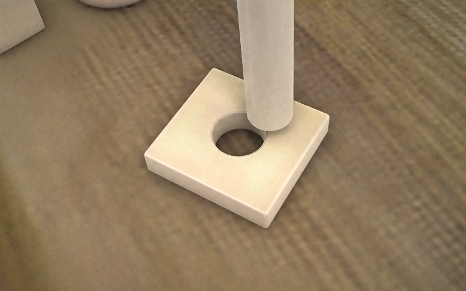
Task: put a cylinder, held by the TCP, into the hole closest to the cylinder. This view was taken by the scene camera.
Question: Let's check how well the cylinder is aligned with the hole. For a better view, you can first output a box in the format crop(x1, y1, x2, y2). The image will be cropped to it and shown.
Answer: crop(160, 0, 390, 230)
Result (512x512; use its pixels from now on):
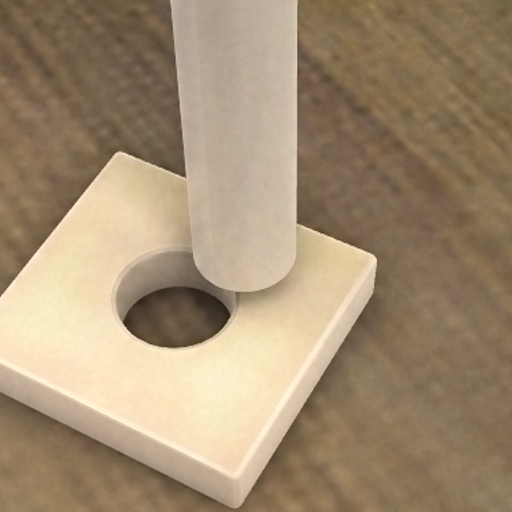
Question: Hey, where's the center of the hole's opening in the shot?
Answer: (175, 297)
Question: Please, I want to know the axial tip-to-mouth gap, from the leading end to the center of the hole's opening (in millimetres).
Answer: 4
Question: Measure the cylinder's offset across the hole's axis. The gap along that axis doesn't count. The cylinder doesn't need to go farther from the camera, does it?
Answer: No, it doesn't.
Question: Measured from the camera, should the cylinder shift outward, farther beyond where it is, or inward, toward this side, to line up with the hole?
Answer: Inward
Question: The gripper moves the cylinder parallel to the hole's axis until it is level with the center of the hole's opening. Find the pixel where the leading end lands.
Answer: (244, 271)
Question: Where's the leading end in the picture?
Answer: (244, 252)
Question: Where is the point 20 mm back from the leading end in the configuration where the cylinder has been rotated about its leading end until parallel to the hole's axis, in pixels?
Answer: (244, 159)
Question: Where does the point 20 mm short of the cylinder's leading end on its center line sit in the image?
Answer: (242, 156)
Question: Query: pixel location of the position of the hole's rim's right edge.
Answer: (235, 294)
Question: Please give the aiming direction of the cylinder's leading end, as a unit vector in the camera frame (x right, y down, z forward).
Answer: [0.06, 0.59, 0.80]
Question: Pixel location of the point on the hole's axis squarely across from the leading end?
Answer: (173, 278)
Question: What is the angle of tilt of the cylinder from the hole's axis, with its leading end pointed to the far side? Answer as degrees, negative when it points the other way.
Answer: -1
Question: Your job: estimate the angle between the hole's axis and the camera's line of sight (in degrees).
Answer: 36
